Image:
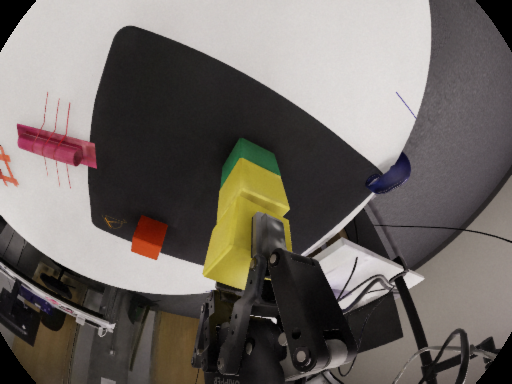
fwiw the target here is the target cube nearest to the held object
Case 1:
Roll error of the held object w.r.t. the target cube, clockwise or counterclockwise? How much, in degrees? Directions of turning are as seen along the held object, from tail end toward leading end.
1° clockwise
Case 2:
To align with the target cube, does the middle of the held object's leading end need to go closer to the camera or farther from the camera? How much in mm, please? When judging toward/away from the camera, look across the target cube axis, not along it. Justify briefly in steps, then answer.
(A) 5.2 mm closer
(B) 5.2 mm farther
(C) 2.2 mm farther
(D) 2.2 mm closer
Leading end at (249, 224), target cube at (252, 218)
Gap along the axis ≈ 5.6 mm
Pushed straight on, it lands at (249, 220)
Its miss has a component of 1.7 px farther from the camera
Scale that way ≈ 0.76 px/mm
Offset = 1.7 / 0.76 = 2.2 mm
Final answer: D
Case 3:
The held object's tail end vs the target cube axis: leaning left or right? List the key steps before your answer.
Leading end at (249, 224)
30 mm back along its center line: (247, 253)
If it were straight, that would be at (251, 254)
The difference has a component of 4.1 px left
At about 1.3 px/mm, that's 4.1 / 1.3 = 3.2 mm
Its tail end leans asin(3.2 / 30) = 6° that way, so its leading end points right
Final answer: Left
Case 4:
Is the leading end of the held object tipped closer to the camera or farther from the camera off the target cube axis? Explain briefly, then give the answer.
Leading end at (249, 224)
30 mm back along its center line: (247, 253)
If it were straight, that would be at (251, 254)
The difference has a component of 1.2 px closer to the camera
At about 0.68 px/mm, that's 1.2 / 0.68 = 1.8 mm
Its tail end leans asin(1.8 / 30) = 3° that way, so its leading end points farther from the camera
Final answer: Farther
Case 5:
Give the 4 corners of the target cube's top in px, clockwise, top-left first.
(241, 189), (290, 209), (260, 239), (216, 225)
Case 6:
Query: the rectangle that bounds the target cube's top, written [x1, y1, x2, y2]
[216, 189, 290, 239]
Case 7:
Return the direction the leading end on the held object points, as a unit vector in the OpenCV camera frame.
[0.03, -0.60, 0.80]
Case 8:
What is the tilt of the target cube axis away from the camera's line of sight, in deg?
48
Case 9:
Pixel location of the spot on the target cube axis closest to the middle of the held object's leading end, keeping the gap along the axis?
(252, 223)
